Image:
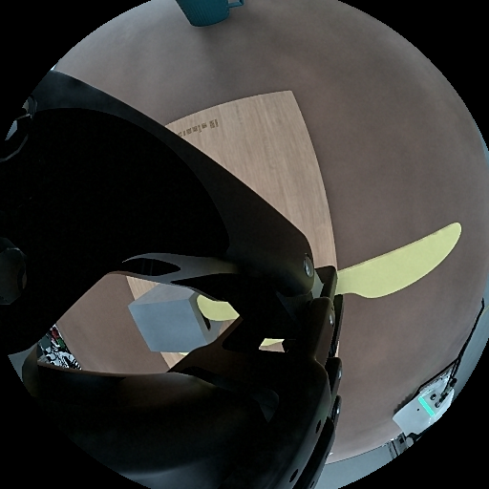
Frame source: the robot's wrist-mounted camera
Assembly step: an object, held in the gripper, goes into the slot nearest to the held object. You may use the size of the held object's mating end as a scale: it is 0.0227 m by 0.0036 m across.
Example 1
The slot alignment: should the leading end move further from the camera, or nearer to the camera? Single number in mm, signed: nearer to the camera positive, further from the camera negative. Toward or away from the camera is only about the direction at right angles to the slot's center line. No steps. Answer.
-8.3
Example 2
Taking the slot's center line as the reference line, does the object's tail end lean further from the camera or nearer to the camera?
Nearer
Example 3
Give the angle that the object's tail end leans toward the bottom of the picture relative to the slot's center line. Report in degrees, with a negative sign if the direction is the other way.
1
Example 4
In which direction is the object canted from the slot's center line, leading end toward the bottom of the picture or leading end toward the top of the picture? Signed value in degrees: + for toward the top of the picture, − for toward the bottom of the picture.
1
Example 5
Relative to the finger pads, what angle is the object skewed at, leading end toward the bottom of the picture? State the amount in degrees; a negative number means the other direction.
0
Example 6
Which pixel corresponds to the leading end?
(200, 308)
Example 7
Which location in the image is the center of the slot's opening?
(204, 314)
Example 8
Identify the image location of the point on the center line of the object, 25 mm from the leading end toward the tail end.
(229, 304)
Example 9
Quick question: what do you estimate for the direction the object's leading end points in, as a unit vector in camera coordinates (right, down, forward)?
[-0.87, 0.29, 0.40]
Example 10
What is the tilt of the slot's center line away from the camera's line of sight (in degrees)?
64
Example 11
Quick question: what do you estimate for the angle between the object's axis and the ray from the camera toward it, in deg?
48
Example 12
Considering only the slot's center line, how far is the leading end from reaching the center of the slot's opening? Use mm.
1.7 mm
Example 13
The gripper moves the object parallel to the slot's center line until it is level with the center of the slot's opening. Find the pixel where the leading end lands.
(198, 308)
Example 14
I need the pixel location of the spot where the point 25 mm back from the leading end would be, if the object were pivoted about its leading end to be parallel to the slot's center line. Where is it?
(233, 303)
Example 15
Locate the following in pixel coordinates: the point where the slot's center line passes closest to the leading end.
(206, 314)
